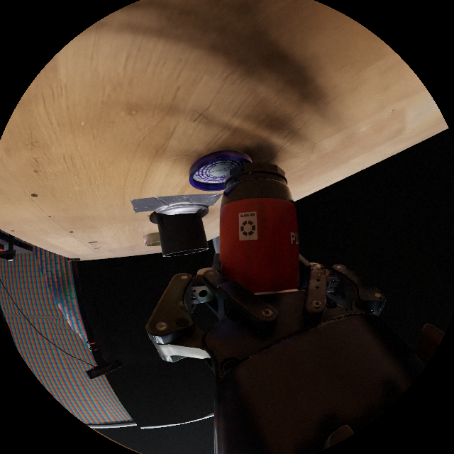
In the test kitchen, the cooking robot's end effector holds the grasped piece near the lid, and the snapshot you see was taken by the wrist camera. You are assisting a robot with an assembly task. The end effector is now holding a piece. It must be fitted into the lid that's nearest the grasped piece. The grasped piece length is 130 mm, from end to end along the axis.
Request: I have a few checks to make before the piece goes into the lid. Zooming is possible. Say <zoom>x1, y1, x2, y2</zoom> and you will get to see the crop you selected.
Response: <zoom>120, 80, 360, 320</zoom>
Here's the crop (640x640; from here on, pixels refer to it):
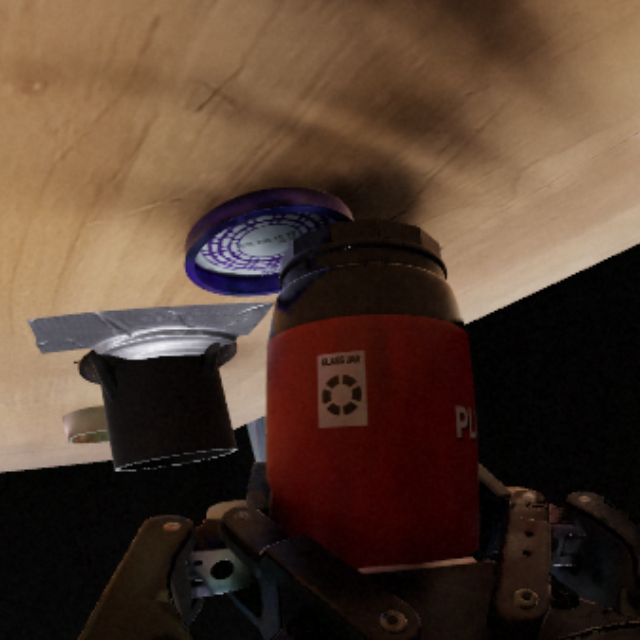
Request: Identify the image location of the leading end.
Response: (361, 257)
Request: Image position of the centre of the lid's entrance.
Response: (273, 257)
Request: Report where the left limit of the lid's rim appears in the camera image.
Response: (198, 279)
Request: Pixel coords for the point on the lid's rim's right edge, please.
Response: (350, 237)
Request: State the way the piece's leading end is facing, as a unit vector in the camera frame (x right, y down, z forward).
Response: [-0.01, -0.99, 0.17]
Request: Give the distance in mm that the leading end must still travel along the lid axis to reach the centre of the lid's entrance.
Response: 7.0 mm
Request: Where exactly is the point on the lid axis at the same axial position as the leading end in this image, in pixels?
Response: (276, 273)
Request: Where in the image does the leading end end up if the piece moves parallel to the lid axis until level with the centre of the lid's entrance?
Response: (356, 241)
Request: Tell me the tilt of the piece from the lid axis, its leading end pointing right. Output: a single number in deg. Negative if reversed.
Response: 11
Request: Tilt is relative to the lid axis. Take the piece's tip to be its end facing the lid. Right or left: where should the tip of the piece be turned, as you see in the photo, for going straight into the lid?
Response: left
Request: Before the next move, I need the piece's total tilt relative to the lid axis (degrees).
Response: 11
